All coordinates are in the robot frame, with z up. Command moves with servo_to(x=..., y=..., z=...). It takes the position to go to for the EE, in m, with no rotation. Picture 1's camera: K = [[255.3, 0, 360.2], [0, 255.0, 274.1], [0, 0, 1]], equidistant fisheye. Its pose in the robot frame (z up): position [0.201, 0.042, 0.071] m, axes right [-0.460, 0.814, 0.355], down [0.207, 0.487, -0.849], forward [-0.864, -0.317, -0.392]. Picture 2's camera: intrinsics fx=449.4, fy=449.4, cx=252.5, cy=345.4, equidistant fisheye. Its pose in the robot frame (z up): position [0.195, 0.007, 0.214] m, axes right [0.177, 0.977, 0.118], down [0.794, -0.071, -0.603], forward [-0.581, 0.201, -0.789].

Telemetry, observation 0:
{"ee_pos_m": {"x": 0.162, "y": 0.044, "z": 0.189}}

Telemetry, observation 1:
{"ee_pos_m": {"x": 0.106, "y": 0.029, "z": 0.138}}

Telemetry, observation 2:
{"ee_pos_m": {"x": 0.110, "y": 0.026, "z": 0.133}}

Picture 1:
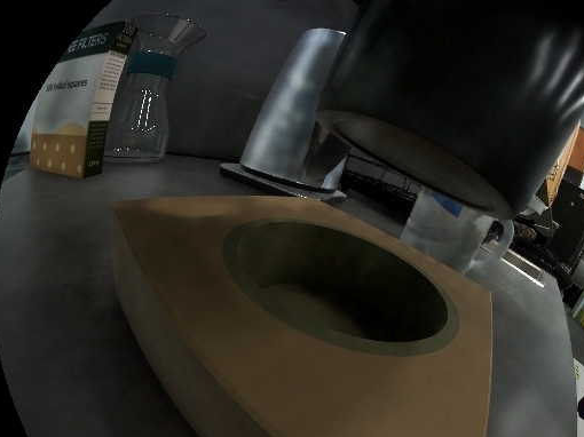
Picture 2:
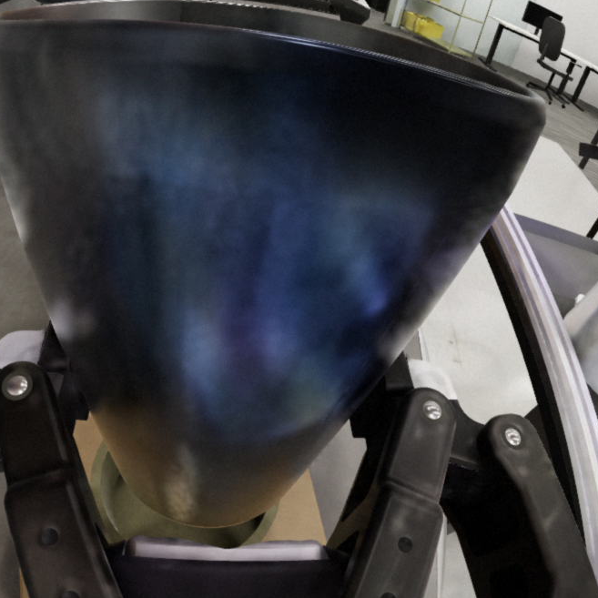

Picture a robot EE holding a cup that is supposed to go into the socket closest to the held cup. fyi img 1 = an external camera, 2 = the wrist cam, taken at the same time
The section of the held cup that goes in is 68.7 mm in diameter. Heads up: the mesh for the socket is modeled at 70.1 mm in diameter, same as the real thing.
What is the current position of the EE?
{"x": 0.110, "y": 0.026, "z": 0.133}
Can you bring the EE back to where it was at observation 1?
servo_to(x=0.106, y=0.029, z=0.138)
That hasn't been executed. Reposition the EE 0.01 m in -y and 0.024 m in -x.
servo_to(x=0.086, y=0.016, z=0.133)
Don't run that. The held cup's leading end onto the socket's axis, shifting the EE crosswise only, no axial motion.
servo_to(x=0.108, y=0.018, z=0.133)
